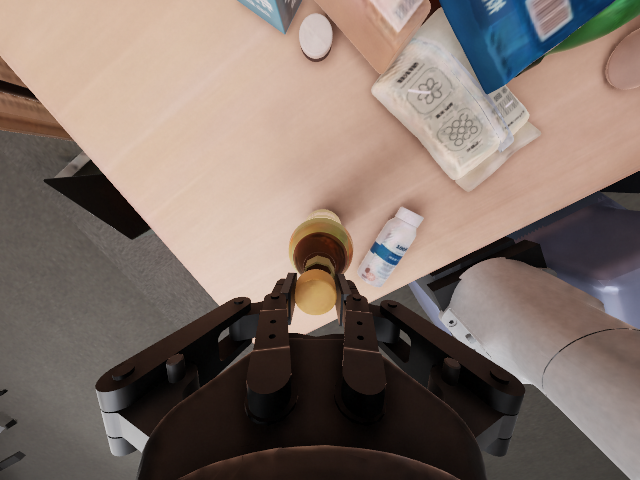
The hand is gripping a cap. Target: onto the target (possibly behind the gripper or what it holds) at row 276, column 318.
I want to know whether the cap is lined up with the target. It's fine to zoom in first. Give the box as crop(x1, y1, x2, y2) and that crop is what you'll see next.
crop(240, 250, 340, 350)
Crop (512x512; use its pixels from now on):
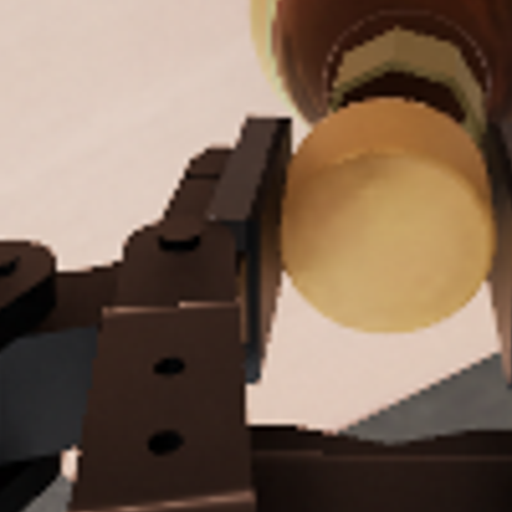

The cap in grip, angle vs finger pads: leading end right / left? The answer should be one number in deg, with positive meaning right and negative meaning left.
0

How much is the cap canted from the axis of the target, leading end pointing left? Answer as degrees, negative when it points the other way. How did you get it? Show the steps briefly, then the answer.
Leading end at (387, 186)
10 mm back along its center line: (387, 223)
If it were straight, that would be at (382, 222)
The difference has a component of 4.5 px right
At about 6.93 px/mm, that's 4.5 / 6.93 = 0.6 mm
Its rear end leans asin(0.6 / 10) = 3° that way, so its leading end points left
Final answer: 3

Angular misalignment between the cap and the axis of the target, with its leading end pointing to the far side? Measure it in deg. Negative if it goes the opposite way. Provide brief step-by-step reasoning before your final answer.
If it were straight, the cap would be seen about 31° from end-on
It's seen about 31° from end-on
Its rear end leans 31 - 31 = 0°
Final answer: 0

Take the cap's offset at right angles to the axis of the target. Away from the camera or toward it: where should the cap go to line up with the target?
Toward it

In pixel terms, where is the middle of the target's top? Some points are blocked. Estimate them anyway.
(402, 136)

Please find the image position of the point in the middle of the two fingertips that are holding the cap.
(388, 195)

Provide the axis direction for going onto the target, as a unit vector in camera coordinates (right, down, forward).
[0.04, -0.29, 0.96]

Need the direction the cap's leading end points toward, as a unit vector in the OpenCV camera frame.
[-0.02, -0.30, 0.95]

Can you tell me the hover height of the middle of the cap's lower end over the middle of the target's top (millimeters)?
2.3

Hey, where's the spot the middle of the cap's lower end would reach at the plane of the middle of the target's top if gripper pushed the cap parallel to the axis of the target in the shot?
(388, 179)
